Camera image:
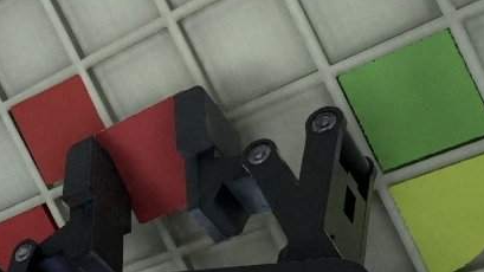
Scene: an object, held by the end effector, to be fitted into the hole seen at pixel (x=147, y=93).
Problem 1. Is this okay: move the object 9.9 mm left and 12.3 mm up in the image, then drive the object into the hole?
No. Swing the object's back end 2° left and 3° down in the image, pivoting on its leading end. Then make that move, and slide it straight in.

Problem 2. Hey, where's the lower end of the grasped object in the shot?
(164, 157)

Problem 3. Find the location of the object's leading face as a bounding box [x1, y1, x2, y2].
[98, 88, 233, 221]

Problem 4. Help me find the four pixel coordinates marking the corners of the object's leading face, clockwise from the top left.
(98, 132), (185, 88), (233, 183), (144, 221)

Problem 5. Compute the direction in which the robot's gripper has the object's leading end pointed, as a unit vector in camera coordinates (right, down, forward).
[0.37, -0.22, 0.91]

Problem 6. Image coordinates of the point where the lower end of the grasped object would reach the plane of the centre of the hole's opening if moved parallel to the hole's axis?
(181, 141)
